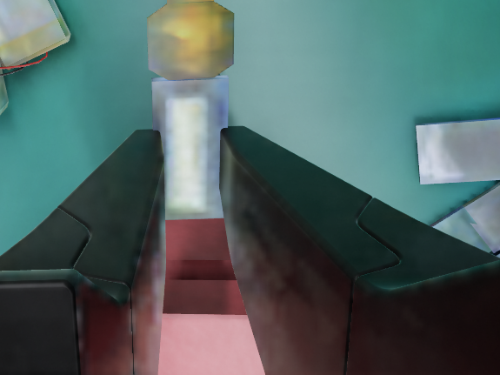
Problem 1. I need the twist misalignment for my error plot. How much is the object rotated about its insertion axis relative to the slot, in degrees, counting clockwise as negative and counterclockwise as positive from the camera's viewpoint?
7°

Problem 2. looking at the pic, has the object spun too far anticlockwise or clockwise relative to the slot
anticlockwise

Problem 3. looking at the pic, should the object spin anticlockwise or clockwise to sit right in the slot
clockwise

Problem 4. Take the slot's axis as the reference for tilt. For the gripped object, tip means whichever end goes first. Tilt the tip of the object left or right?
Right

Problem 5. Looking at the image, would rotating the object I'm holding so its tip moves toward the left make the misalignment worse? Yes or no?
Yes

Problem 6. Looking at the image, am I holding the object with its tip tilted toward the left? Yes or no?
Yes

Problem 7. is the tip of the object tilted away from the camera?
yes

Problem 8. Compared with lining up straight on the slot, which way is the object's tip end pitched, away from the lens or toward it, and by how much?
Away from the lens, 10°

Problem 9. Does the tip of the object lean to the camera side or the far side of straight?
It leans to the far side, by 10°.

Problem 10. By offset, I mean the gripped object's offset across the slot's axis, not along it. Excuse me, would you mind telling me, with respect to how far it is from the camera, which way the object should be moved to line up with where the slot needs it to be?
Farther from the camera

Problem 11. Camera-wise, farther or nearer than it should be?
Nearer
